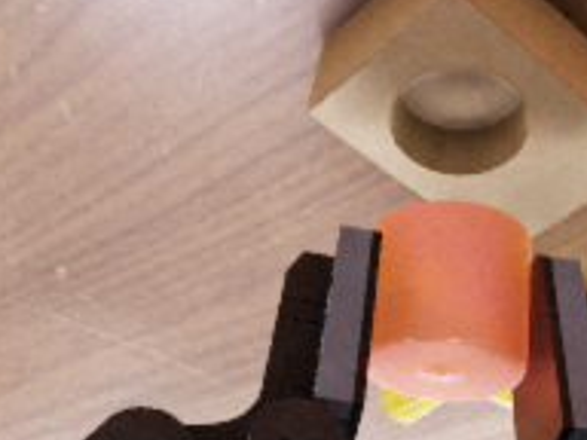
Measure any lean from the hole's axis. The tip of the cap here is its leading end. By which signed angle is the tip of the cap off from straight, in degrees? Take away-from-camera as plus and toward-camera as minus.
-12°

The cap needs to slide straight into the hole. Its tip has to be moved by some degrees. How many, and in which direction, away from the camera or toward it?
12 degrees, away from the camera.
